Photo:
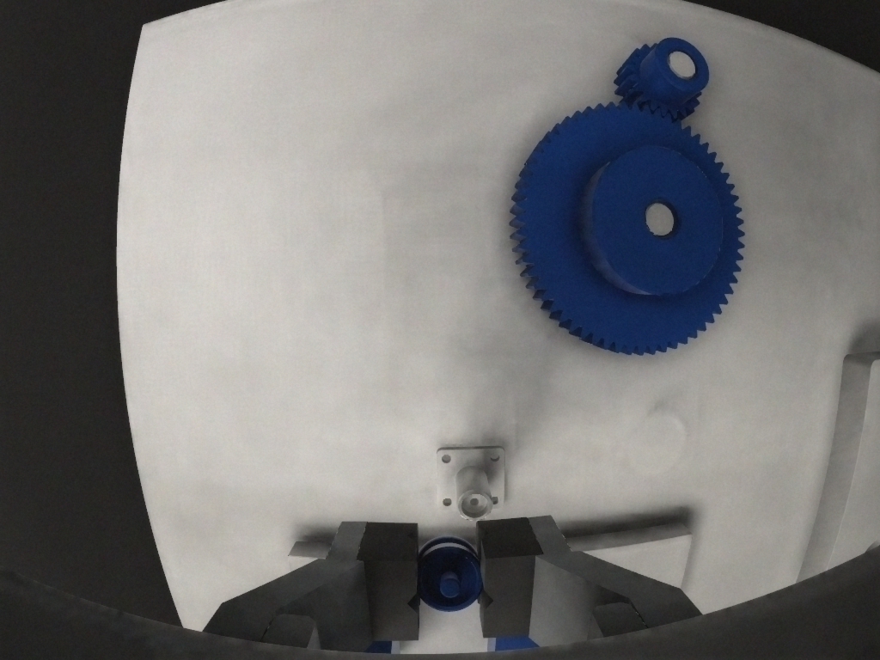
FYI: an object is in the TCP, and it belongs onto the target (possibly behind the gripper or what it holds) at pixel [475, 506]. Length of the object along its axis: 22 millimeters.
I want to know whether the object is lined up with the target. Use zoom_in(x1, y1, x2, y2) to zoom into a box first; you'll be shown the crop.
zoom_in(340, 400, 600, 660)
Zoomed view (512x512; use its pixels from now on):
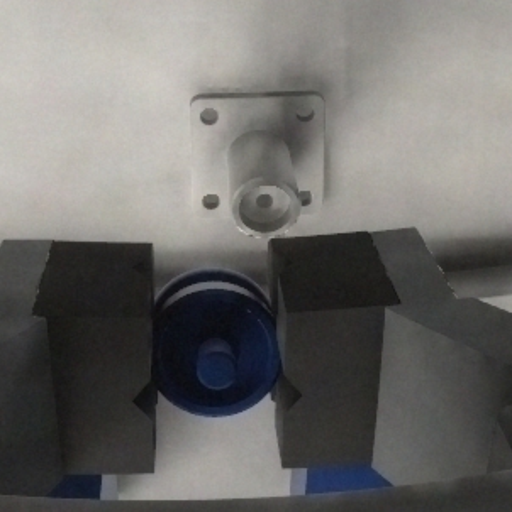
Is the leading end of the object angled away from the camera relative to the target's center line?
Yes
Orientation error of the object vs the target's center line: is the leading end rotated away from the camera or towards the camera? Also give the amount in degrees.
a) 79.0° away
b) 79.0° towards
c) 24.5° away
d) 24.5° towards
c
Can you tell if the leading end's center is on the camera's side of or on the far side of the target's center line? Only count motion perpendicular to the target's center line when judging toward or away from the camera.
Far side
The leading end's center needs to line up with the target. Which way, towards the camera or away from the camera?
Towards
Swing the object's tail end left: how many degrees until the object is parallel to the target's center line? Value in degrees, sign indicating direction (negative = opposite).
+2.5
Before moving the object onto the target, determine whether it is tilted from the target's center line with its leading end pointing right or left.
Left
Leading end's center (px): (211, 327)
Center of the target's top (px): (265, 209)
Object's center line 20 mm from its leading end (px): (216, 367)
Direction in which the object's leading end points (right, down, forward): [-0.01, 0.33, 0.94]
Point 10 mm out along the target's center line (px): (272, 251)
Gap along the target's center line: 12 mm
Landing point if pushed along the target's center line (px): (210, 270)
